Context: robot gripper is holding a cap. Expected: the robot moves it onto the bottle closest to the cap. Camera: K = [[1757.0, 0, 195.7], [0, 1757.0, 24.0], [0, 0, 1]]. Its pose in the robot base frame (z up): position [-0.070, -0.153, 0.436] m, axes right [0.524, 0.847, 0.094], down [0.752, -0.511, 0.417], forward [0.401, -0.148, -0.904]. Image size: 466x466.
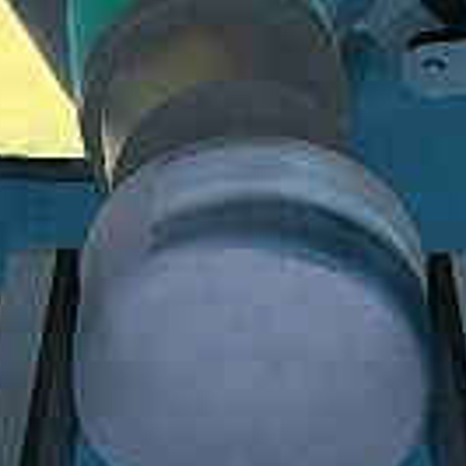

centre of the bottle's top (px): [236, 190]
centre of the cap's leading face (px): [252, 276]
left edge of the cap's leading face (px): [86, 299]
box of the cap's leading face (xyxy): [82, 132, 424, 407]
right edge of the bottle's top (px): [359, 163]
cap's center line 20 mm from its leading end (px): [252, 392]
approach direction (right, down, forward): [-0.09, -0.42, 0.90]
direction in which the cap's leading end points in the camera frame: [0.03, -0.49, 0.87]
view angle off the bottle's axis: 31°
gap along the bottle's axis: 20.5 mm
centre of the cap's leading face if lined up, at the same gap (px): [256, 280]
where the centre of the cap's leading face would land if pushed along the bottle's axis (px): [232, 187]
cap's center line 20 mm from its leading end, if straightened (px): [276, 380]
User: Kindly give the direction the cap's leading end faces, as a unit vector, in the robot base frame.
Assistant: [0.00, 0.15, -0.99]
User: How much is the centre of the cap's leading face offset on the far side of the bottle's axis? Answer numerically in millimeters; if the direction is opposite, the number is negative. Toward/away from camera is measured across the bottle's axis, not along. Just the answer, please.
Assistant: -0.7
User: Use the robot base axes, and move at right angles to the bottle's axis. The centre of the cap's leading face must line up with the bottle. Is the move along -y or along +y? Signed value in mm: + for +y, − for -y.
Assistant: +0.1
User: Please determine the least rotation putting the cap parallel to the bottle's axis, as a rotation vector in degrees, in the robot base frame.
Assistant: [-8, 0, 0]
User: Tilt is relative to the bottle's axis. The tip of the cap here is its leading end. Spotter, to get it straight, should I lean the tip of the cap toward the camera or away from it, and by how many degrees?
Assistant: Away from the camera, 3°
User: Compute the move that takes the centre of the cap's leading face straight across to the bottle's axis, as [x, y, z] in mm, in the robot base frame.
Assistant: [0.7, 0.1, 0.0]
